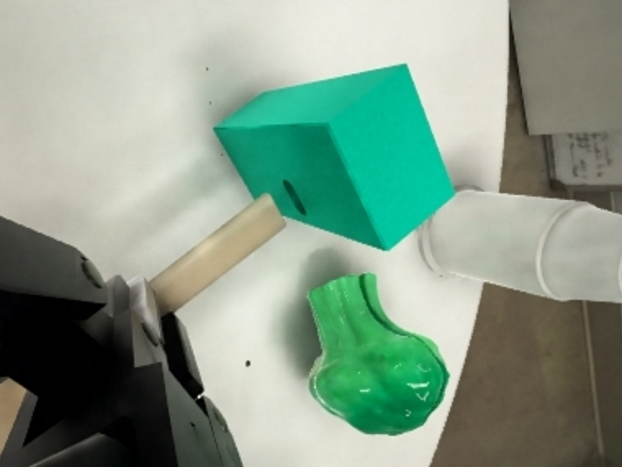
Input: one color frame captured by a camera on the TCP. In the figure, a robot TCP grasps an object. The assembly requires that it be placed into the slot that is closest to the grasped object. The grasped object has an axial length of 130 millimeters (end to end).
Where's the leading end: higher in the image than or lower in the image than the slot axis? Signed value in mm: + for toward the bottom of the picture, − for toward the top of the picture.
-0.6
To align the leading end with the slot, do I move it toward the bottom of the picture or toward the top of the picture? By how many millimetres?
0.6 mm down
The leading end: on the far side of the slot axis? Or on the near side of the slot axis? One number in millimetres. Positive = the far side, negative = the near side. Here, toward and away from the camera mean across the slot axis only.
0.4
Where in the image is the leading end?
(277, 208)
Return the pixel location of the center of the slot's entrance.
(294, 197)
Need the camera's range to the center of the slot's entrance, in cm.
13.6 cm
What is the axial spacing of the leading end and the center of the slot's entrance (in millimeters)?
6.8
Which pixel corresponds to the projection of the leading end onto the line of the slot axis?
(278, 210)
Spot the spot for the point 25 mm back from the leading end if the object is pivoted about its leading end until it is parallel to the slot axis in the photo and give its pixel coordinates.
(217, 255)
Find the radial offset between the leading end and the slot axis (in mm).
0.7
